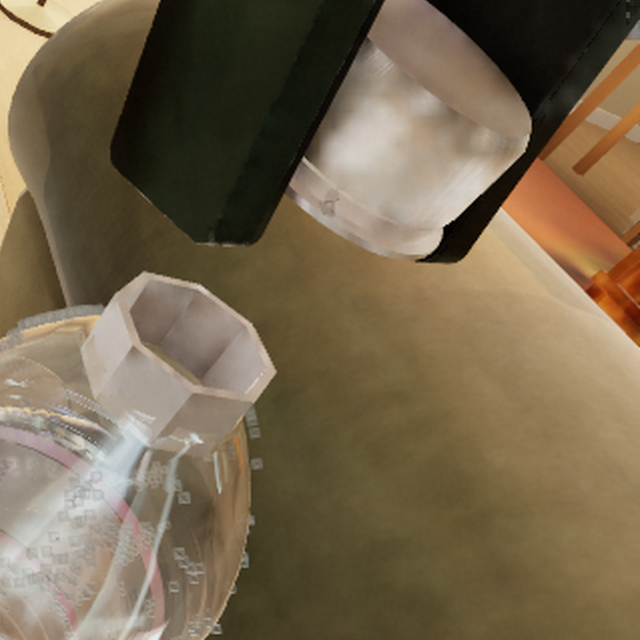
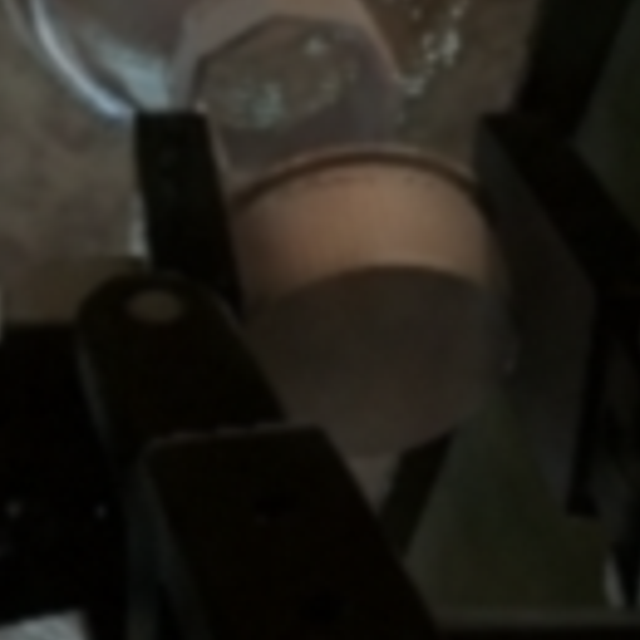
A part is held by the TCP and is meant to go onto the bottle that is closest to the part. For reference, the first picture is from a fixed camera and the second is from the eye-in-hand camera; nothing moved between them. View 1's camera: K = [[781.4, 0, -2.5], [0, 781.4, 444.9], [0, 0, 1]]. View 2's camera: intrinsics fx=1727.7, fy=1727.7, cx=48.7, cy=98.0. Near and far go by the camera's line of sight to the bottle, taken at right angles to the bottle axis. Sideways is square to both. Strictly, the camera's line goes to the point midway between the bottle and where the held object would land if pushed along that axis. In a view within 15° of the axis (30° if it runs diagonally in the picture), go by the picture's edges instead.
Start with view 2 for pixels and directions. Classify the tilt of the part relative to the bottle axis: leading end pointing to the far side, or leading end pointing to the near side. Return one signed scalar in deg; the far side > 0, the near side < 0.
-7
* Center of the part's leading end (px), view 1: x=329, y=159
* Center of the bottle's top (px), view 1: x=196, y=333
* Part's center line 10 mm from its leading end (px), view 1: x=402, y=82
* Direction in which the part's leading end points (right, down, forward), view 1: [-0.42, 0.51, 0.75]
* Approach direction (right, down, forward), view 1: [-0.36, 0.61, 0.70]
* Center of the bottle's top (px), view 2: x=289, y=109
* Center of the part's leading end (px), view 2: x=343, y=259
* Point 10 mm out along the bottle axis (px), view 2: x=305, y=161
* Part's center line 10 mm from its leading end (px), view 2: x=365, y=337
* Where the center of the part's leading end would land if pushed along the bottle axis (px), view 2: x=294, y=106
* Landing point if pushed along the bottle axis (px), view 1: x=197, y=331

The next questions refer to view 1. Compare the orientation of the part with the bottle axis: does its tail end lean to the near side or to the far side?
Near side

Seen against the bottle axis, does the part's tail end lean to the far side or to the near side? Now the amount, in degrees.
Near side, 4 degrees
